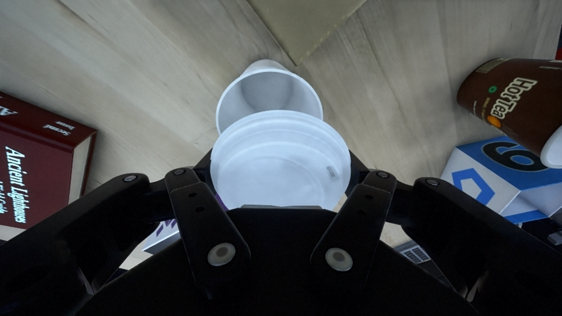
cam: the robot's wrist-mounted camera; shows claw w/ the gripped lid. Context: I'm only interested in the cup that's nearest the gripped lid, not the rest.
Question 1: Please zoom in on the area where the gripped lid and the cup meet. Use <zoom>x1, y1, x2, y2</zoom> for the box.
<zoom>150, 0, 400, 250</zoom>
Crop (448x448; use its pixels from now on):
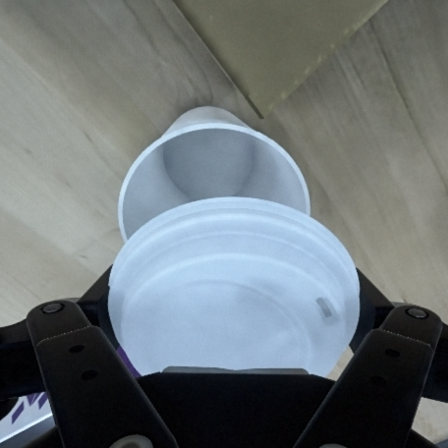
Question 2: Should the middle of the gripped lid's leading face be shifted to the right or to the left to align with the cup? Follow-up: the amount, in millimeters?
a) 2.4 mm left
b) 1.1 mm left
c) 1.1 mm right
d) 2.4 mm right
a
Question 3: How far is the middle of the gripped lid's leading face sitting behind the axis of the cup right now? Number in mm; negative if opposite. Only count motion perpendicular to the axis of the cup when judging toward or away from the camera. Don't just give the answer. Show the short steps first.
Leading end at [233, 313], cup at [216, 225]
Gap along the axis ≈ 37.6 mm
Pushed straight on, it lands at [225, 253]
Its miss has a component of 28.6 px away from the viewer
Scale that way ≈ 2.09 px/mm
Offset = 28.6 / 2.09 = 13.7 mm
Final answer: +13.7
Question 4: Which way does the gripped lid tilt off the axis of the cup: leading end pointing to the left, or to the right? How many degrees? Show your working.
Leading end at [233, 313]
10 mm back along its center line: [233, 335]
If it were straight, that would be at [236, 335]
The difference has a component of 3.1 px to the left
At about 3.17 px/mm, that's 3.1 / 3.17 = 1.0 mm
Its rear end leans asin(1.0 / 10) = 6° that way, so its leading end points to the right
Final answer: 6 degrees right
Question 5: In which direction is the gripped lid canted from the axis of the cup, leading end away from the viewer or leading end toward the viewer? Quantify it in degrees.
1 degree away
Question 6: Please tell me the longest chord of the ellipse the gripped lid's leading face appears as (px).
252
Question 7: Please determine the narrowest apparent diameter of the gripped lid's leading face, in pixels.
189
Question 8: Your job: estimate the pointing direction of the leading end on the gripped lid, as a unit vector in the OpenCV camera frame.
[0.01, -0.61, 0.79]
